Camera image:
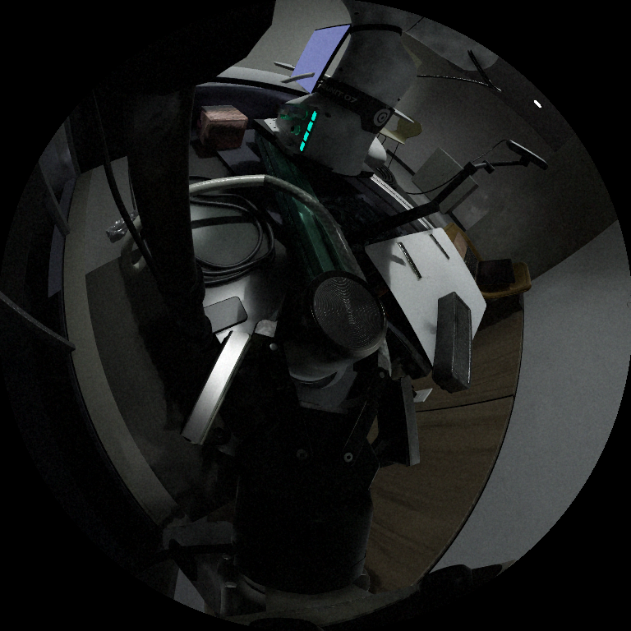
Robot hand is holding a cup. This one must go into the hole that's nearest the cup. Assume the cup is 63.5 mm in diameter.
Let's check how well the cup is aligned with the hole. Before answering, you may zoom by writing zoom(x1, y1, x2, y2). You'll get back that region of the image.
zoom(170, 230, 360, 420)
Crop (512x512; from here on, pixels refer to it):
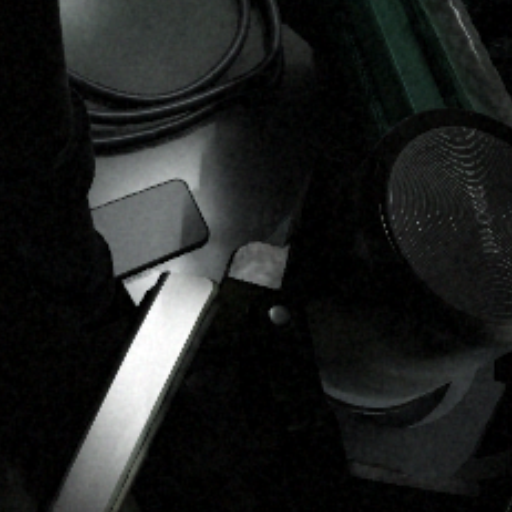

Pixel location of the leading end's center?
(368, 312)

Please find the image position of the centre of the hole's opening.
(396, 330)

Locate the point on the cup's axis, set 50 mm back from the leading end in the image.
(444, 250)

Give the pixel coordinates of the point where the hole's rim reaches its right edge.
(480, 339)

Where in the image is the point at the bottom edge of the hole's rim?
(396, 428)

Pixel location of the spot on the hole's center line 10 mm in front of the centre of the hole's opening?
(408, 323)

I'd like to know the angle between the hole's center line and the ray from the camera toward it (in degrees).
28 deg

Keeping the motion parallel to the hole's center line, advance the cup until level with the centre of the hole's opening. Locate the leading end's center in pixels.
(353, 323)

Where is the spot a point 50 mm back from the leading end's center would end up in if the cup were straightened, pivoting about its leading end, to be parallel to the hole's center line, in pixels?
(443, 256)

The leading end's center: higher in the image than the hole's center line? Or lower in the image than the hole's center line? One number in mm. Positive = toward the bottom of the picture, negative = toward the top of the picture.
-0.9

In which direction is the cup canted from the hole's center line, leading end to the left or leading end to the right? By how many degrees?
0 deg

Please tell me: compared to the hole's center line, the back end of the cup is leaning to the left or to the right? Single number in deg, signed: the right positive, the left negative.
0

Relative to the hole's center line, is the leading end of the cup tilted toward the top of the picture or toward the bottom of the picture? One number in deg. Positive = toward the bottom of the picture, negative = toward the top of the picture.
2
